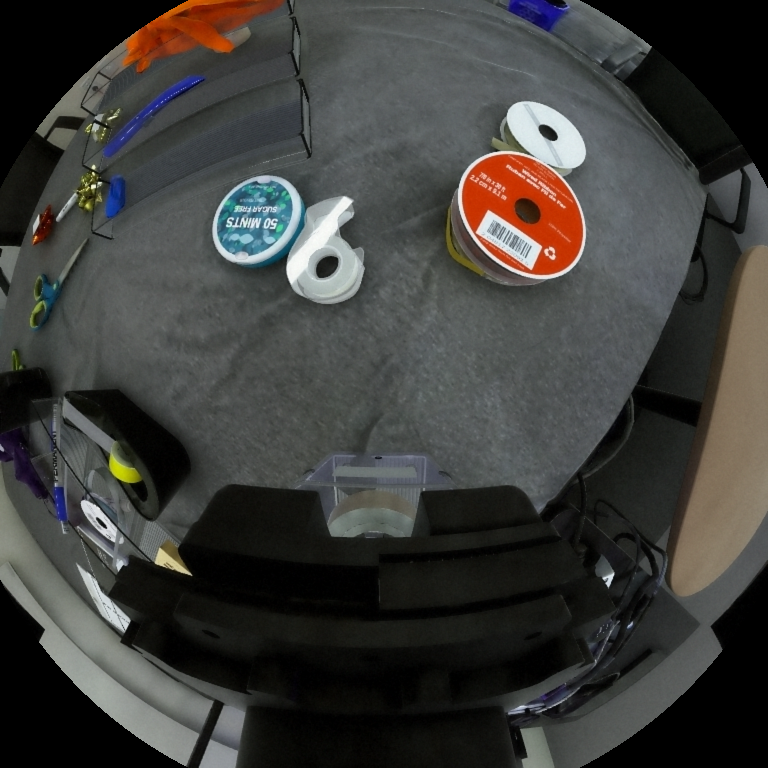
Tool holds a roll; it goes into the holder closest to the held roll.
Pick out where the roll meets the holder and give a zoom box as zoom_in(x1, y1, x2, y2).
zoom_in(250, 380, 560, 690)
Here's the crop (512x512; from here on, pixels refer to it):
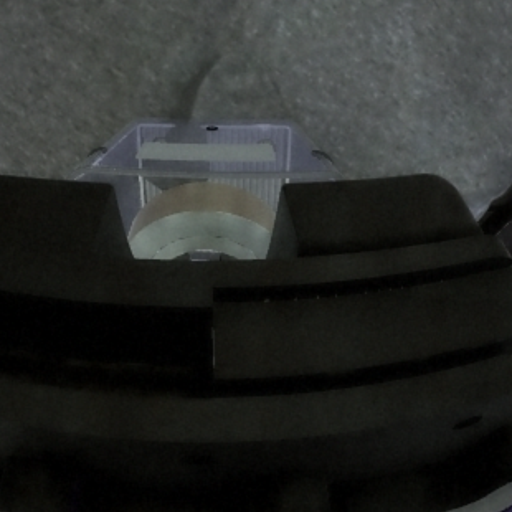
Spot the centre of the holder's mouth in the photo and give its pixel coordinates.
[206, 283]
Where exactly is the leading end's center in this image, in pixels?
[207, 248]
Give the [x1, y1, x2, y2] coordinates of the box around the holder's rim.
[69, 171, 345, 358]
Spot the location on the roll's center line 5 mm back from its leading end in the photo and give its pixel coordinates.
[206, 257]
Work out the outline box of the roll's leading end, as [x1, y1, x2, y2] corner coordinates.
[129, 181, 285, 304]
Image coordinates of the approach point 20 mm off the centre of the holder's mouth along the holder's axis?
[204, 319]
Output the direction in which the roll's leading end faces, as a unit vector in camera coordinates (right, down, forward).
[0.00, -0.14, 0.99]
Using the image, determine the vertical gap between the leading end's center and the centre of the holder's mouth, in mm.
9.8 mm
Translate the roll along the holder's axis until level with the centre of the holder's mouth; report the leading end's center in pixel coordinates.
[208, 232]
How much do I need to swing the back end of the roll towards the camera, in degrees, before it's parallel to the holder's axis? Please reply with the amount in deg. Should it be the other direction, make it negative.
-1
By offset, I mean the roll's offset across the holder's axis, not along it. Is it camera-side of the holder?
Yes.
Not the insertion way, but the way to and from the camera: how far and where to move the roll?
25.0 mm farther from the camera
